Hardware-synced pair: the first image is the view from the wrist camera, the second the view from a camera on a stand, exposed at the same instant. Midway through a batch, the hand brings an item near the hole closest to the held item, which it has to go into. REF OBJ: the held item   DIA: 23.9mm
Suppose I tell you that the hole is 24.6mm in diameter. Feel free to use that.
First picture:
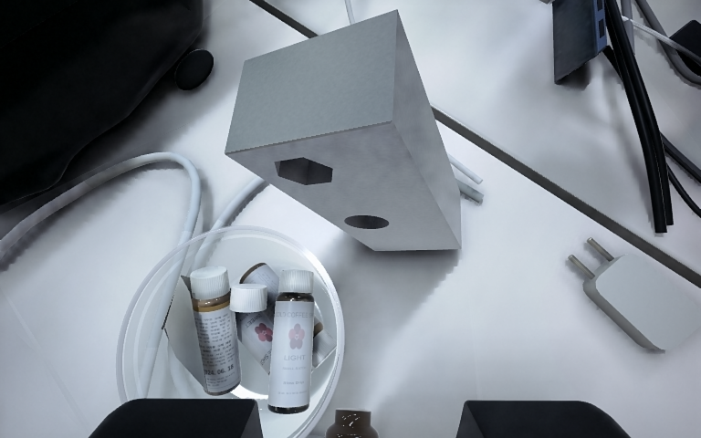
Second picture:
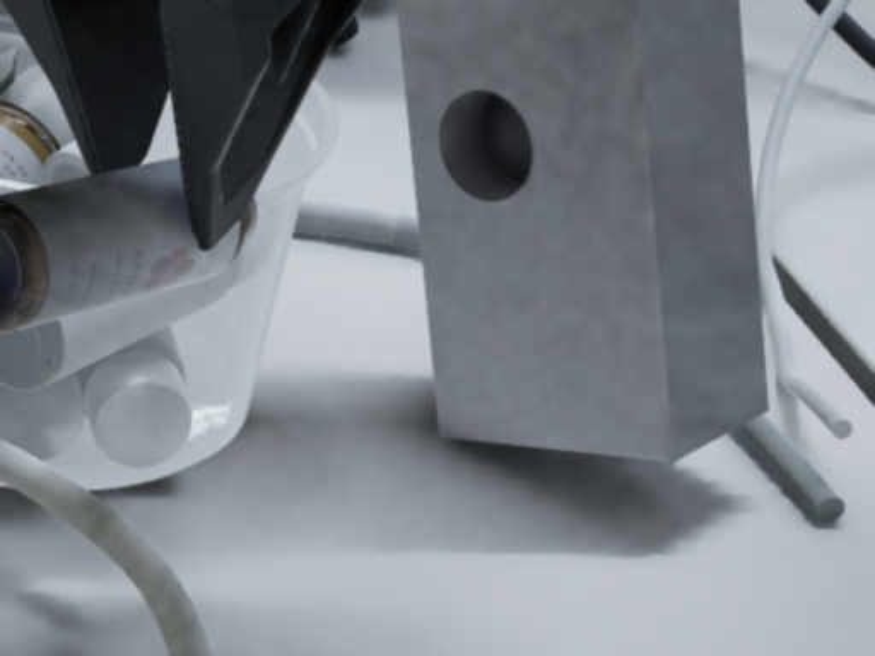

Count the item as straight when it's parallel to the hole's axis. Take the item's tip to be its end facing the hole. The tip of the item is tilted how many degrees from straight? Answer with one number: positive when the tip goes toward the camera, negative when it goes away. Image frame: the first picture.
-5.4°
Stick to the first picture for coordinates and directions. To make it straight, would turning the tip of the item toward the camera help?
Yes
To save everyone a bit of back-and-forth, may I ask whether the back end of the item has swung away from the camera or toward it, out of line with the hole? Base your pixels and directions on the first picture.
Toward
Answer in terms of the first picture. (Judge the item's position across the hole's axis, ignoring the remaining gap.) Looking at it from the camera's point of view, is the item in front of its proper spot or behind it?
front
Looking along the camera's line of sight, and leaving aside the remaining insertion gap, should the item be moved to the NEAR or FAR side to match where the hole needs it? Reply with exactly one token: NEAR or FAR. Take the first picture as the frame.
FAR
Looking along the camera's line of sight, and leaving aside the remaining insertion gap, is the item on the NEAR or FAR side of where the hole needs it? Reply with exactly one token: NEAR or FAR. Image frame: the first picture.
NEAR
